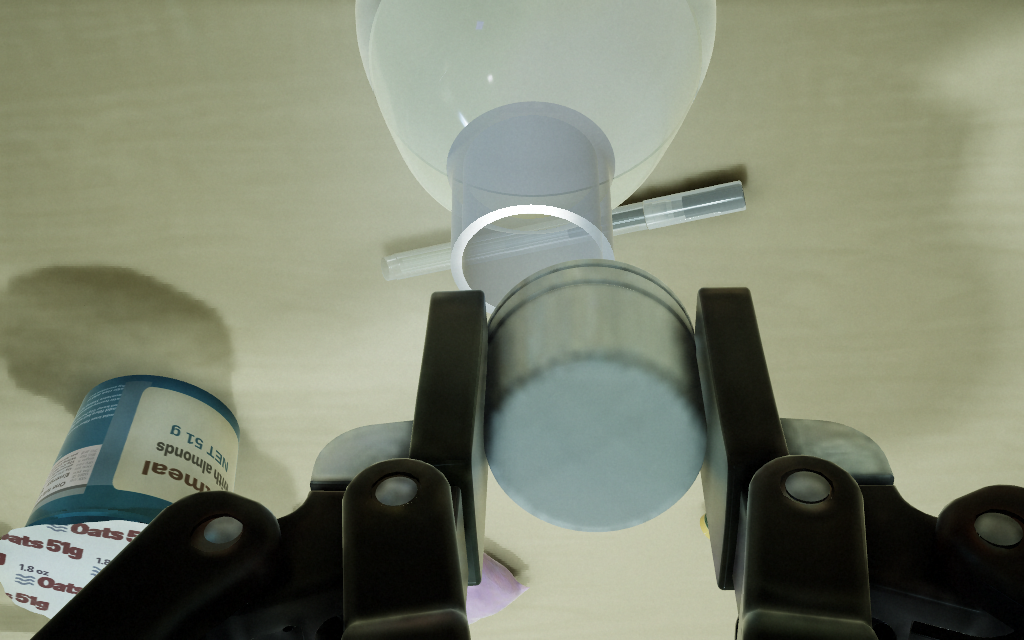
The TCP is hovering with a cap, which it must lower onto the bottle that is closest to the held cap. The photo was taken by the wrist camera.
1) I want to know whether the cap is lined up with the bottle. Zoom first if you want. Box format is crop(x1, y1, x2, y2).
crop(350, 80, 820, 550)
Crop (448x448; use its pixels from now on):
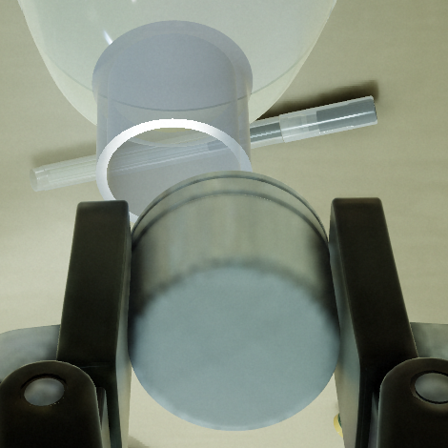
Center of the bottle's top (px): (174, 178)
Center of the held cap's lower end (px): (226, 258)
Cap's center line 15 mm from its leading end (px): (228, 312)
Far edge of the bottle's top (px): (176, 232)
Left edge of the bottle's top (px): (95, 179)
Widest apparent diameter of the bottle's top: 158 px
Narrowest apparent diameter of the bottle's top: 112 px
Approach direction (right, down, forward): [0.02, -0.73, 0.68]
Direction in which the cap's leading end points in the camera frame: [0.04, -0.49, 0.87]
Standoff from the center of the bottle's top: 11.5 mm
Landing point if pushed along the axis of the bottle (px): (224, 205)

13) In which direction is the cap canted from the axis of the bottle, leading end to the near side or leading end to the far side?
Far side

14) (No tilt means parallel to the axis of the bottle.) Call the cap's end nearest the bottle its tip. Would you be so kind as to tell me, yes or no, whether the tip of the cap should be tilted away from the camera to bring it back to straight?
No

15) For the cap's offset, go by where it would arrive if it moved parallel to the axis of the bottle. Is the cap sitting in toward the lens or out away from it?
out

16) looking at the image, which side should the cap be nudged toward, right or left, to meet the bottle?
left

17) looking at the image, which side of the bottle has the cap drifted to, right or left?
right

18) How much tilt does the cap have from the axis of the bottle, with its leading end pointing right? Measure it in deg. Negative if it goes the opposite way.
0

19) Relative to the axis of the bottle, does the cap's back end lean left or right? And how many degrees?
0 degrees
